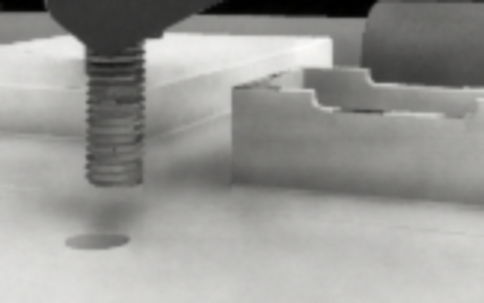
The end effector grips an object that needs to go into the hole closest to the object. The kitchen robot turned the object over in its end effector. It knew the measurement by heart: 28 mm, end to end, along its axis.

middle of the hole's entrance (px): (97, 239)
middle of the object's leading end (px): (114, 180)
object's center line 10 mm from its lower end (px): (115, 109)
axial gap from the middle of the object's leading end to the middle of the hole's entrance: 8.1 mm
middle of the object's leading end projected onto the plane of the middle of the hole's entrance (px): (115, 237)

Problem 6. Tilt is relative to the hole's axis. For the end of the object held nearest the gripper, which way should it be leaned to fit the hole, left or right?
left

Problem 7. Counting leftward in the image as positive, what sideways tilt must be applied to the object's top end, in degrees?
2.3°

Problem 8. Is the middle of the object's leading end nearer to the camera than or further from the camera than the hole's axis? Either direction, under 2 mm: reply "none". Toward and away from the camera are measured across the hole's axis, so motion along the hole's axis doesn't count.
none
